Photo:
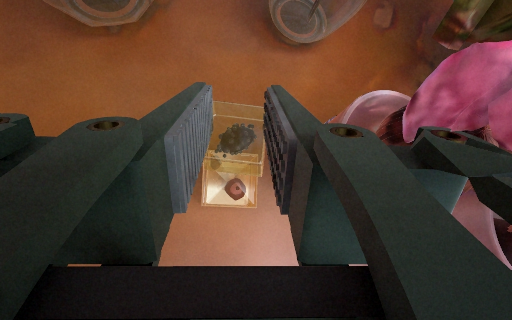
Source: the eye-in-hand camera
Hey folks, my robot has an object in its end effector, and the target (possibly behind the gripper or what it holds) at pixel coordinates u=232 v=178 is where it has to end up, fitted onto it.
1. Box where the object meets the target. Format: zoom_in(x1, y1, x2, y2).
zoom_in(140, 70, 310, 240)
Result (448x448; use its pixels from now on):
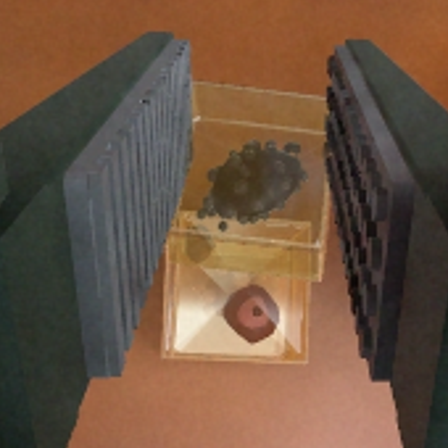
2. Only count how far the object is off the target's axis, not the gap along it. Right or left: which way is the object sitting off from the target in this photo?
left
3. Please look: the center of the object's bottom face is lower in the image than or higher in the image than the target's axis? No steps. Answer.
higher
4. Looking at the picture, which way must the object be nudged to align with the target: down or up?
Down
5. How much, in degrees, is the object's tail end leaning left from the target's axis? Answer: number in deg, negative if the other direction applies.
11.2
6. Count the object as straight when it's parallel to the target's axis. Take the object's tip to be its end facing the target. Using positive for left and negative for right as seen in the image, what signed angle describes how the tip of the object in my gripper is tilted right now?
-11.2°
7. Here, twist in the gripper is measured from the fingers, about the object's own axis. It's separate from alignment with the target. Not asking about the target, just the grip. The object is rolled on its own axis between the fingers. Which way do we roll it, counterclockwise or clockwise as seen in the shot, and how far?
Counterclockwise, 6.0°
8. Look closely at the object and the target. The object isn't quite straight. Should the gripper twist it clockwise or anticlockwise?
anticlockwise
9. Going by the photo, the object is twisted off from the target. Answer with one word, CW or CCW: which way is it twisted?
CW
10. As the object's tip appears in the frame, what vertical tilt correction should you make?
Tip tilted up
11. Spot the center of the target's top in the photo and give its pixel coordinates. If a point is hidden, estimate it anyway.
(244,287)
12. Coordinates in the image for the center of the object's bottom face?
(255,196)
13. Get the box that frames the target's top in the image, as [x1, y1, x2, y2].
[168, 208, 312, 365]
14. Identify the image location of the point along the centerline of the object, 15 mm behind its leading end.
(253,162)
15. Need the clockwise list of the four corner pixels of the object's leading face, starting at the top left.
(193,116), (337,134), (321,282), (165,263)
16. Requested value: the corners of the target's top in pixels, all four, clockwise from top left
(179,208), (312,221), (308,365), (168,359)
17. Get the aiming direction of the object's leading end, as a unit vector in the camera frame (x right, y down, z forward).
[-0.06, 0.34, 0.94]
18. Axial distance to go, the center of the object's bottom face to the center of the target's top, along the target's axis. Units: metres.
Unclear when looking along the axis: roughly 0.0120 to 0.0280 m. A look from the side would help.
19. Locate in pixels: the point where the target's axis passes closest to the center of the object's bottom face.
(258,275)
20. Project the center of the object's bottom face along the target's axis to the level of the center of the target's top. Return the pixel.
(241,216)
